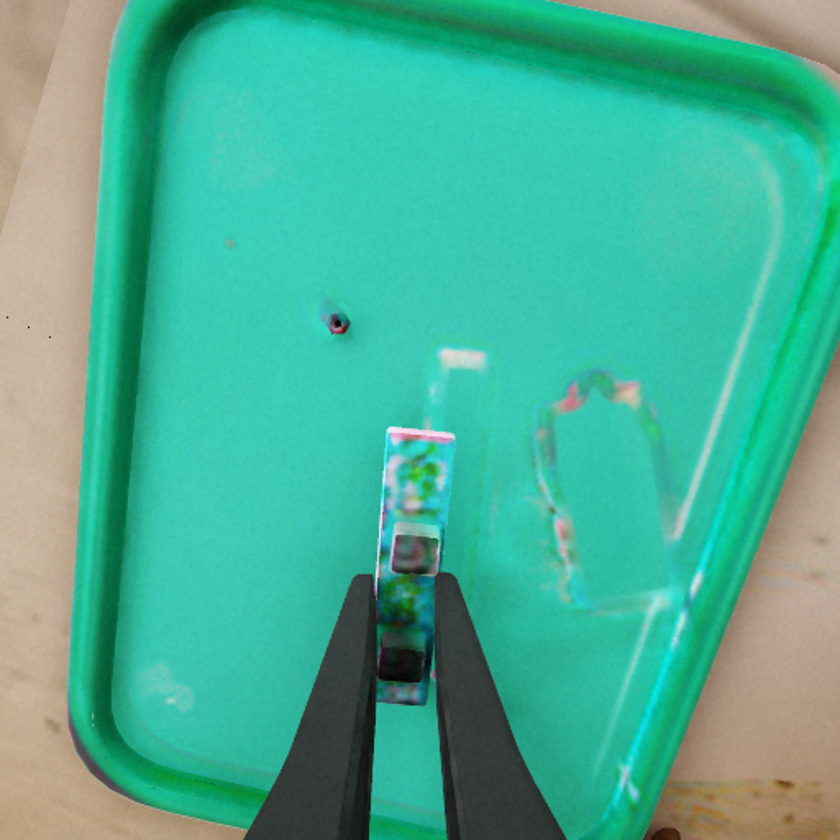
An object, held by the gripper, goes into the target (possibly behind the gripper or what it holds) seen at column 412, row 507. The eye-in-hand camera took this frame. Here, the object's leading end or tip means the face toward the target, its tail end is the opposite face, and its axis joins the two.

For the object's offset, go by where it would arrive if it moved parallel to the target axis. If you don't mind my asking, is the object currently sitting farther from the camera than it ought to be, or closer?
farther
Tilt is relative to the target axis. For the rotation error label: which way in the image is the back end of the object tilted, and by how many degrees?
Right, 5°
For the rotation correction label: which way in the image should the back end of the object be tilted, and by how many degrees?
Left, 5°
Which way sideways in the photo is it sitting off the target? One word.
right
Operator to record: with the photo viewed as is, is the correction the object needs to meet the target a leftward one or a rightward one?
Leftward
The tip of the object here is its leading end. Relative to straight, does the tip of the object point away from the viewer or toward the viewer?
toward
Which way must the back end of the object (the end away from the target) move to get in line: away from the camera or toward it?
Toward it
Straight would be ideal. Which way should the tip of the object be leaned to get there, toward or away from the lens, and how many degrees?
Away from the lens, 4°
